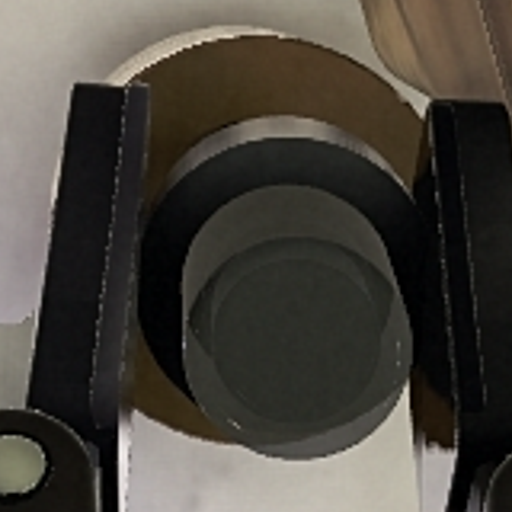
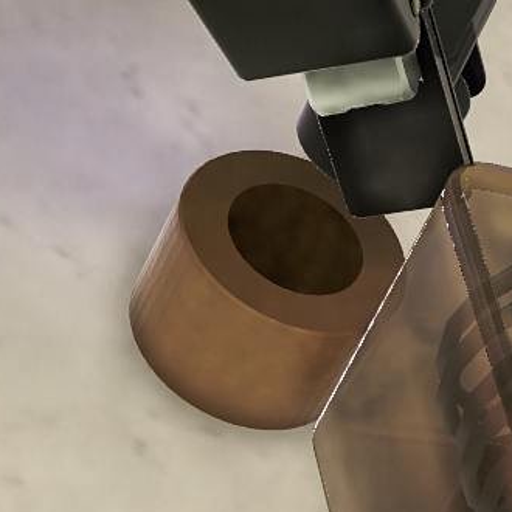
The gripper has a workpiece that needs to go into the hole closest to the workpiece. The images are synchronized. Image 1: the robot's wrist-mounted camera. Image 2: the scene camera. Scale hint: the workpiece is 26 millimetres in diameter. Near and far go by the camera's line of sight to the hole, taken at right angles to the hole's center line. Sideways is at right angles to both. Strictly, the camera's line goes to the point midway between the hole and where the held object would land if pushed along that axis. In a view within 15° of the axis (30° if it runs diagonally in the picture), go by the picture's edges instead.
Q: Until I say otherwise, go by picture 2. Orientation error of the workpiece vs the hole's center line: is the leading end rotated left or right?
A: Right

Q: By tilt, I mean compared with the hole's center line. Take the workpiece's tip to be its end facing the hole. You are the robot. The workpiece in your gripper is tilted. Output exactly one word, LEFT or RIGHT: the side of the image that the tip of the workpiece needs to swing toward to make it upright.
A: LEFT

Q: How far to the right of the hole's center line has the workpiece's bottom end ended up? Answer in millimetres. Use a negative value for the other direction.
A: +3

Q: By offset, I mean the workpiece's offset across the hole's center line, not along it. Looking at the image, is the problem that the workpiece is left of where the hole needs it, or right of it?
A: It's right of it.

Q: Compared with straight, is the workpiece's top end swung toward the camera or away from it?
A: The top end is swung away from the camera.

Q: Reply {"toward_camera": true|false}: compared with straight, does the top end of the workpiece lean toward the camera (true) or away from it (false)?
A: {"toward_camera": false}
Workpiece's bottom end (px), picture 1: (281, 250)
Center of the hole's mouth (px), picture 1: (257, 242)
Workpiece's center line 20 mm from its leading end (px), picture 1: (288, 294)
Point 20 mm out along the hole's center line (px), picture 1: (279, 274)
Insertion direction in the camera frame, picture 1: [-0.08, -0.04, 1.00]
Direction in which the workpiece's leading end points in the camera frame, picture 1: [0.01, -0.06, 1.00]
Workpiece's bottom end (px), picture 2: (364, 151)
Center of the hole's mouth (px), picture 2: (295, 238)
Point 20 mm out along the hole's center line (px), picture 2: (338, 162)
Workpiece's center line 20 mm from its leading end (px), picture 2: (409, 61)
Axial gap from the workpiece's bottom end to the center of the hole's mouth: 24 mm
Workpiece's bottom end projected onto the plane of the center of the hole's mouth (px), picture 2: (311, 242)
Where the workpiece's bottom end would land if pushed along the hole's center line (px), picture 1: (254, 215)
